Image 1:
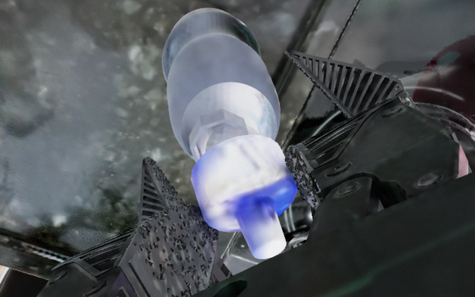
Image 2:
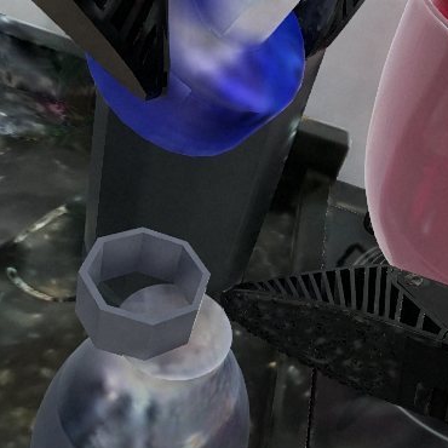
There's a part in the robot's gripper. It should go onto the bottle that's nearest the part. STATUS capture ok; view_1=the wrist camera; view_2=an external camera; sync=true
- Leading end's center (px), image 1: (236, 166)
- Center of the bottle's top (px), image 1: (222, 149)
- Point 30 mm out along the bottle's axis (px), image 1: (229, 183)
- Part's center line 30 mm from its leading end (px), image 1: (269, 247)
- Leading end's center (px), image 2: (177, 70)
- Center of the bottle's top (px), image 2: (147, 272)
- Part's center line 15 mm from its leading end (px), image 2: (225, 17)
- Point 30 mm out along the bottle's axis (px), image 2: (172, 149)
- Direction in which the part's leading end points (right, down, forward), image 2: [-0.61, 0.25, 0.75]
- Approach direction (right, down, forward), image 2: [-0.32, 0.66, 0.68]
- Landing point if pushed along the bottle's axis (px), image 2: (146, 235)
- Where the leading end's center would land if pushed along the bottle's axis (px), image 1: (226, 124)
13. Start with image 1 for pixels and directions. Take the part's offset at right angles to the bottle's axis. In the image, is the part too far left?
No
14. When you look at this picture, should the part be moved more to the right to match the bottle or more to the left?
left
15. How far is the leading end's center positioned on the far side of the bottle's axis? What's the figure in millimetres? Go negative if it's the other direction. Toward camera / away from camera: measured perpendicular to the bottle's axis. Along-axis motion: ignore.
-9
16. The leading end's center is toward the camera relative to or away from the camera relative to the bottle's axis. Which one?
Toward
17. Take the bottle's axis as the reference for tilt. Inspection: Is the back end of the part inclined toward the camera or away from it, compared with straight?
The back end is inclined 29° away from the camera.
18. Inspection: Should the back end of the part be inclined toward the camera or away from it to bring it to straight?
The back end should be inclined 29° toward the camera.
